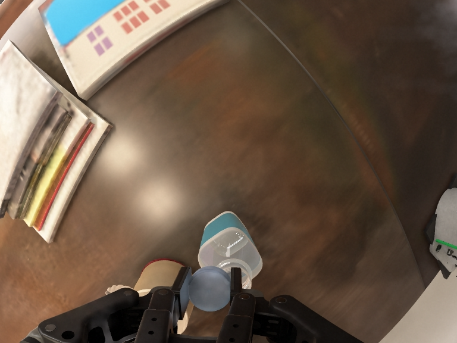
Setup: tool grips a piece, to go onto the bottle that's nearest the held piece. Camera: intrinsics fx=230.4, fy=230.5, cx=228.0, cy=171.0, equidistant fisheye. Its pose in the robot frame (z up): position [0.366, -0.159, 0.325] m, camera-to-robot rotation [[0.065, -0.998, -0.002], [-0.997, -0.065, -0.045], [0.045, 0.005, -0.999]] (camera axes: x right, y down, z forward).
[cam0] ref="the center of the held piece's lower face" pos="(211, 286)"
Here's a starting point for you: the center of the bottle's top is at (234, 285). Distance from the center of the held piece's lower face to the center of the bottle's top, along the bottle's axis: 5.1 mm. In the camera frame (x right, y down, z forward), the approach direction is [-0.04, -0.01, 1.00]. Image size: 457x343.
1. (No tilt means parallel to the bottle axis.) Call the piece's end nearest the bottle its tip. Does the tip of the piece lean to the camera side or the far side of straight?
It leans to the far side, by 15.9°.

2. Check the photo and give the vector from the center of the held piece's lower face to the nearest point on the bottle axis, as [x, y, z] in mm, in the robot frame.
[-1.7, -17.2, 0.0]

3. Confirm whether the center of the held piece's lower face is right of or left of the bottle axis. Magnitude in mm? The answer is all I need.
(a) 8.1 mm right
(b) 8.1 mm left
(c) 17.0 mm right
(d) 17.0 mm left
d

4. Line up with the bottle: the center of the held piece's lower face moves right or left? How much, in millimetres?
17.0 mm right

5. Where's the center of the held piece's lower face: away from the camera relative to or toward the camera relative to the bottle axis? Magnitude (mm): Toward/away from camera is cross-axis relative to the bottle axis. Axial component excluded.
3.3 mm toward

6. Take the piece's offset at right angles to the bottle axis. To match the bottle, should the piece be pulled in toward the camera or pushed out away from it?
Pushed out

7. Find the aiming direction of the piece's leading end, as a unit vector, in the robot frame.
[-0.27, -0.07, -0.96]

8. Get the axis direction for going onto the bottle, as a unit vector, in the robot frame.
[0.00, 0.00, -1.00]

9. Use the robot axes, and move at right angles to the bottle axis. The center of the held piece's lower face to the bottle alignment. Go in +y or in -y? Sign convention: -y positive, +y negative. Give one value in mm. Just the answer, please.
17.2
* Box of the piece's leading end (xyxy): [190, 265, 232, 305]
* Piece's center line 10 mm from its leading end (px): (209, 289)
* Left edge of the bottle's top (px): (216, 286)
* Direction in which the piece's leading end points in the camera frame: [0.00, 0.27, 0.96]
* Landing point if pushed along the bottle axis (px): (211, 282)
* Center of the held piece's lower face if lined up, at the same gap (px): (234, 289)
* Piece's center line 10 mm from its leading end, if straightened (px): (210, 292)
